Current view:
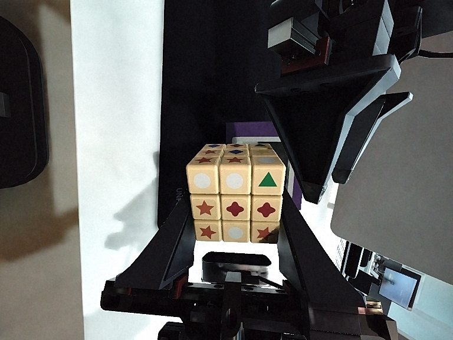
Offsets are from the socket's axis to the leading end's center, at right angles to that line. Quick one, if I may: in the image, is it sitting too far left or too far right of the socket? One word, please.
left

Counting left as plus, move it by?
-19.3 mm

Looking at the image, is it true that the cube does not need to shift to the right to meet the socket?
No

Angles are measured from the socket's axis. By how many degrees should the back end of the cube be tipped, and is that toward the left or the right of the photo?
12°, toward the left.

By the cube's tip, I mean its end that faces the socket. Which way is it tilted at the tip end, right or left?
left

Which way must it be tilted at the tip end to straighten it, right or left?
right

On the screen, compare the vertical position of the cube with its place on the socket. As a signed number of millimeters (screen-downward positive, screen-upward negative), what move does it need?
+2.1 mm

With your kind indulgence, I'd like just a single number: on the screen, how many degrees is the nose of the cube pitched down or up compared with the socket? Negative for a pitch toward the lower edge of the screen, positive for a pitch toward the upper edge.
+9°

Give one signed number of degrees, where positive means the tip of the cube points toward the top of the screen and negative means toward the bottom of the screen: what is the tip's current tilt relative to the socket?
9
